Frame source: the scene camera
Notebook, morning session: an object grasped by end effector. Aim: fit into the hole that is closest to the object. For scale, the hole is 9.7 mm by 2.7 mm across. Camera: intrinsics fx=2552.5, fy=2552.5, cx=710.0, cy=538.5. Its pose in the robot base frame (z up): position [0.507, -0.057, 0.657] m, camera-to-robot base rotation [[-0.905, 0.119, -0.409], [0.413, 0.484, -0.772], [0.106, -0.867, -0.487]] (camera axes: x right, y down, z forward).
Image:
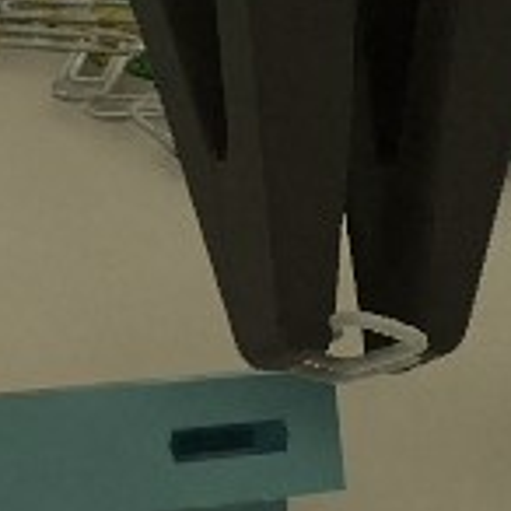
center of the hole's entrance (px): (229, 441)
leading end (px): (292, 367)
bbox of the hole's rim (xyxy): [169, 419, 289, 463]
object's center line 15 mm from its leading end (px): (345, 349)
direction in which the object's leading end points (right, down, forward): [-0.41, 0.03, 0.91]

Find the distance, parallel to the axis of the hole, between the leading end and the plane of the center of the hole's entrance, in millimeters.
Unclear from nearly end-on: probably 0 to 11 mm. A look from the side would settle it.
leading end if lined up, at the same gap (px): (233, 441)
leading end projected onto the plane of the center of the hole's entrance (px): (288, 367)

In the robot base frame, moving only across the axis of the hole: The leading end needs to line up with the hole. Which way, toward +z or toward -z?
-z

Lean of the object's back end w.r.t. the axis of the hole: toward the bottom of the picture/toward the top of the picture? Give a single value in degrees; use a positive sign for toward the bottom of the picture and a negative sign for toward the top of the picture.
-5

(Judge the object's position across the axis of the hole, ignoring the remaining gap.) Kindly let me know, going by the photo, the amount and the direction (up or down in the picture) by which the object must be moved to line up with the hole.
Down, 6 mm

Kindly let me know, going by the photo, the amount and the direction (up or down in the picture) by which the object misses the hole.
Up, 6 mm

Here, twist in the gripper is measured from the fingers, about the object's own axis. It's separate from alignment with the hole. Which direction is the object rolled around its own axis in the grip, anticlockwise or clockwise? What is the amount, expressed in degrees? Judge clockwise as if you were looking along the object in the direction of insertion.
18° clockwise

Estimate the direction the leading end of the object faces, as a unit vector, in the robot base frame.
[0.00, -0.86, -0.51]

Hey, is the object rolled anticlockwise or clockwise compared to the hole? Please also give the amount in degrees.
24° clockwise

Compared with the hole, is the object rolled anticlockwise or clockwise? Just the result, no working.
clockwise

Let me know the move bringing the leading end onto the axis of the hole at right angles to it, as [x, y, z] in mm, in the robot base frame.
[5.4, 2.3, -4.9]

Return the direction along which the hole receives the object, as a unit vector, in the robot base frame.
[0.00, -0.90, -0.43]

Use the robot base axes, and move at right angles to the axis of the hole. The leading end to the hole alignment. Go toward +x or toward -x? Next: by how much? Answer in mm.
5 mm +x
